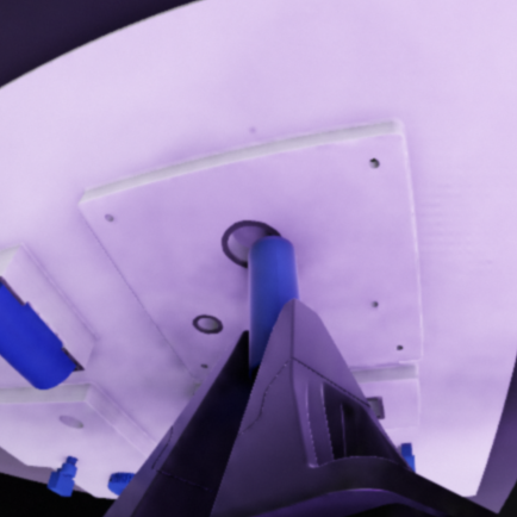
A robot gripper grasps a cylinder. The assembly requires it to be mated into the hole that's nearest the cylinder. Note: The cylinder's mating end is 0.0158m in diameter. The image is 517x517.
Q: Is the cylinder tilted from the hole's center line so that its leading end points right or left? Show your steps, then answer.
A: Leading end at (271,252)
20 mm back along its center line: (274,295)
If it were straight, that would be at (266,295)
The difference has a component of 8.4 px right
At about 3.26 px/mm, that's 8.4 / 3.26 = 2.6 mm
Its tail end leans asin(2.6 / 20) = 7° that way, so its leading end points left
Answer: Left

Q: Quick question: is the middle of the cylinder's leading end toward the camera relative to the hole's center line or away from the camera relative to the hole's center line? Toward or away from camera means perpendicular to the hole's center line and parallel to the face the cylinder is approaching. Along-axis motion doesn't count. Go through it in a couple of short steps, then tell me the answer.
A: Leading end at (271,252), hole at (252,245)
Gap along the axis ≈ 3.3 mm
Pushed straight in, it lands at (272,246)
Its miss has a component of 2.3 px toward the camera
Scale that way ≈ 2.19 px/mm
Offset = 2.3 / 2.19 = 1.1 mm
Answer: Toward
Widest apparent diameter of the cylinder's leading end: 47 px
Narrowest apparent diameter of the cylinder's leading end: 35 px
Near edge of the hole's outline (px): (255,226)
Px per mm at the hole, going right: 2.9
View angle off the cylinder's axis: 41°
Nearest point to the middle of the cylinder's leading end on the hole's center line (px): (251,251)
